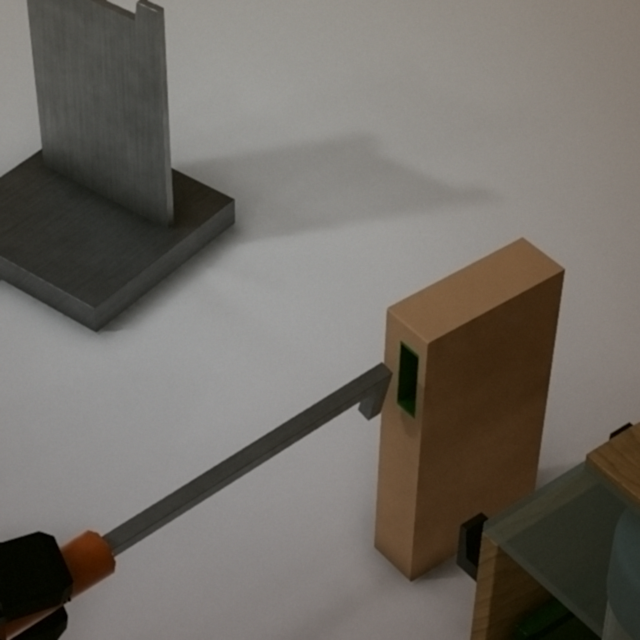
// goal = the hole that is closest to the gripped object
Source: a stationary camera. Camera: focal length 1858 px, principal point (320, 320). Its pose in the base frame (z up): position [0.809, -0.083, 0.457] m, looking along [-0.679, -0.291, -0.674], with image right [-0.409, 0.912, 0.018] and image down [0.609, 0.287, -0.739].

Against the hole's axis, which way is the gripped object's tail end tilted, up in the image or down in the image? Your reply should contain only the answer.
Down

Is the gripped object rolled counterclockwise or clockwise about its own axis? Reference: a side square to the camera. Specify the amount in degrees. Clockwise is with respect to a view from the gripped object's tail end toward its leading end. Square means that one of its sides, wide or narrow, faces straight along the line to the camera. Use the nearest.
Counterclockwise, 22.7°

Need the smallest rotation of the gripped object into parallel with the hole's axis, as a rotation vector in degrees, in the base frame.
[0, -1, -3]

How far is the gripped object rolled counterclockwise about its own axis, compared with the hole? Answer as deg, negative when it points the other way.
-13.1

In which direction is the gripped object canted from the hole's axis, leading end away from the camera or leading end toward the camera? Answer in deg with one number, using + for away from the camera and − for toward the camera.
1.3

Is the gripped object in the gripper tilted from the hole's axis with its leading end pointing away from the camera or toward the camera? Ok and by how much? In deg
Away, 1.3°
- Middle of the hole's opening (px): (407, 380)
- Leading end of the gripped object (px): (381, 387)
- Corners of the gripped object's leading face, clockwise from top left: (382, 361), (393, 372), (380, 413), (369, 401)
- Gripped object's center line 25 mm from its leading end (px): (316, 428)
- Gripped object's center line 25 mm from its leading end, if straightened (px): (312, 425)
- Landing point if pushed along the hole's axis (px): (403, 375)
